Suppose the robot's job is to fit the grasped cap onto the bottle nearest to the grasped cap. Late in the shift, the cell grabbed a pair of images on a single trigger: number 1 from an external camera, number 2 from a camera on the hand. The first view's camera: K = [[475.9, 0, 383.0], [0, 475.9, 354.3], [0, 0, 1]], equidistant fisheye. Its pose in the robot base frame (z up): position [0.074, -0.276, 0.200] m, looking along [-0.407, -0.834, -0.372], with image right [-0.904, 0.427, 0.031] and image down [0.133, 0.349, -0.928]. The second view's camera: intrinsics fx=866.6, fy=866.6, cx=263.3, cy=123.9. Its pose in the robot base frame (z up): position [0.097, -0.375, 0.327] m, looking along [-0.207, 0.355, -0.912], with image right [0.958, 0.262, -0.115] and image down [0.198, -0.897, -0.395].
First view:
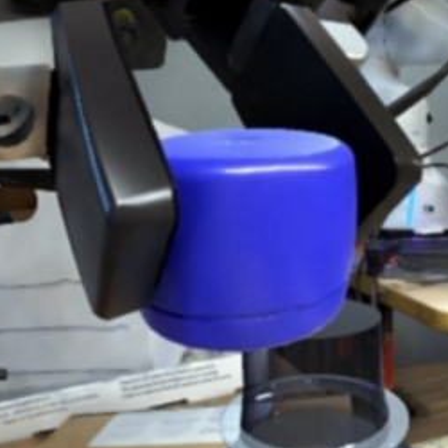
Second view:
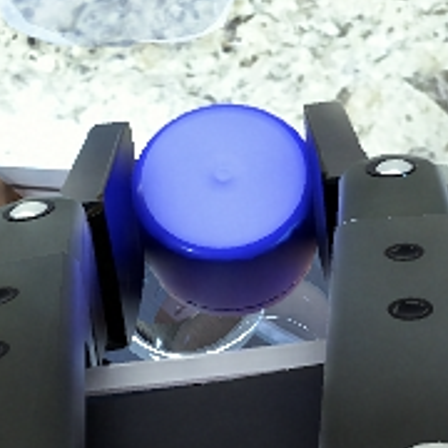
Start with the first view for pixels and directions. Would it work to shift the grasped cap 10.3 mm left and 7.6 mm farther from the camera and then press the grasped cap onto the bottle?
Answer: No. That move goes the wrong way. Swing the grasped cap's top 12° farther from the camera, pivoting on its lower end. Shift the grasped cap 10.3 mm right and 7.6 mm farther from the camera. Then guide it straight on.
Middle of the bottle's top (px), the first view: (311, 314)
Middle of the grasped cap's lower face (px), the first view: (242, 297)
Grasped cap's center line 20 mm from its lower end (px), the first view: (238, 155)
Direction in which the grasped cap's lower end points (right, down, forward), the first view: [-0.09, 0.83, 0.55]
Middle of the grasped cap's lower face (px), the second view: (232, 239)
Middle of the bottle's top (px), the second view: (166, 260)
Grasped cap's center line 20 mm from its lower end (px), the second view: (224, 179)
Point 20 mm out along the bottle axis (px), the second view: (139, 228)
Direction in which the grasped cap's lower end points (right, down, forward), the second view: [0.03, 0.57, 0.82]
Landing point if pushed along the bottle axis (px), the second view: (236, 247)
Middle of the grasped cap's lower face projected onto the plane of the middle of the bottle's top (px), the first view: (244, 333)

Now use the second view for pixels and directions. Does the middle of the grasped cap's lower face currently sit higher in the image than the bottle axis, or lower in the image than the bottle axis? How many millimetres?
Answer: Higher, 1.9 mm

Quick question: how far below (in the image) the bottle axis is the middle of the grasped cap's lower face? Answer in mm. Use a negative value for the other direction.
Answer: -1.9

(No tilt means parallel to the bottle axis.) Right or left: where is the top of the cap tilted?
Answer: right

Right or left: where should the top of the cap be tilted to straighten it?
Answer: left
